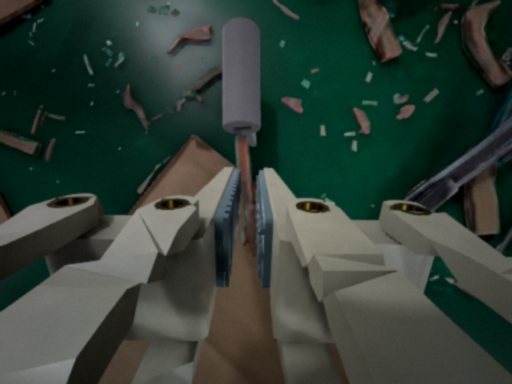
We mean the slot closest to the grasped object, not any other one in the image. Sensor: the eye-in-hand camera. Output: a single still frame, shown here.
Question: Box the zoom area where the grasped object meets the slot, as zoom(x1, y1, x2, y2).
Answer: zoom(180, 100, 280, 200)
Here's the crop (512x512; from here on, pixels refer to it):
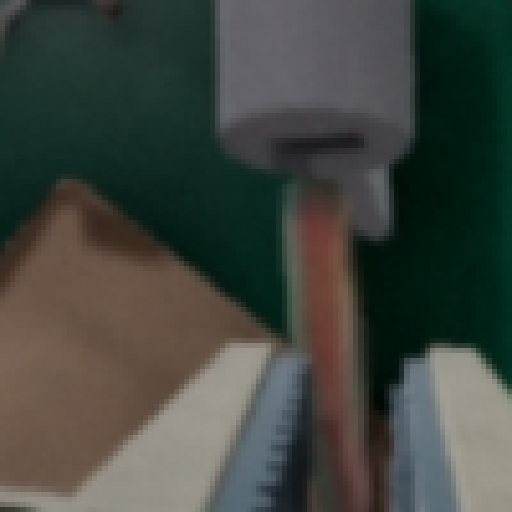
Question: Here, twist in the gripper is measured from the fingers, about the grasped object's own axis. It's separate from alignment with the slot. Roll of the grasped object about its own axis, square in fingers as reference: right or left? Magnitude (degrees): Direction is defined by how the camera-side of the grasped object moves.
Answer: Can't tell exactly from this view: probably between 20° left and 12° right. A closer look or another angle would help.
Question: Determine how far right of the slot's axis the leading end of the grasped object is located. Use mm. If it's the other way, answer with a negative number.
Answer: -0.4
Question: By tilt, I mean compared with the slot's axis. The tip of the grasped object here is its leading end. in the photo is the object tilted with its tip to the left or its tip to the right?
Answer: left
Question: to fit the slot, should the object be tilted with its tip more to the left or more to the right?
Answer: right
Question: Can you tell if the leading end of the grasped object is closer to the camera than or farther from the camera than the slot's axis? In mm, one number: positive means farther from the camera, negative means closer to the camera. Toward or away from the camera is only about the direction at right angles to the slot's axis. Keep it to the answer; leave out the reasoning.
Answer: +1.7
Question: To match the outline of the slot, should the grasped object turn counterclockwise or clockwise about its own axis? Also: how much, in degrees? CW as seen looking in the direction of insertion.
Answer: Unclear from this view: somewhere between 15° clockwise and 17° counterclockwise. I'd look again from closer, or from another side.
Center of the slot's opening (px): (315, 144)
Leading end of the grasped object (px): (312, 174)
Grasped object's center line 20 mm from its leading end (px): (334, 386)
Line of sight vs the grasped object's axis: 72°
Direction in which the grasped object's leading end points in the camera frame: [-0.11, -0.99, 0.06]
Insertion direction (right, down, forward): [-0.01, -1.00, 0.08]
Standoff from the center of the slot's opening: 2.2 mm
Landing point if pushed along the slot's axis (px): (312, 151)
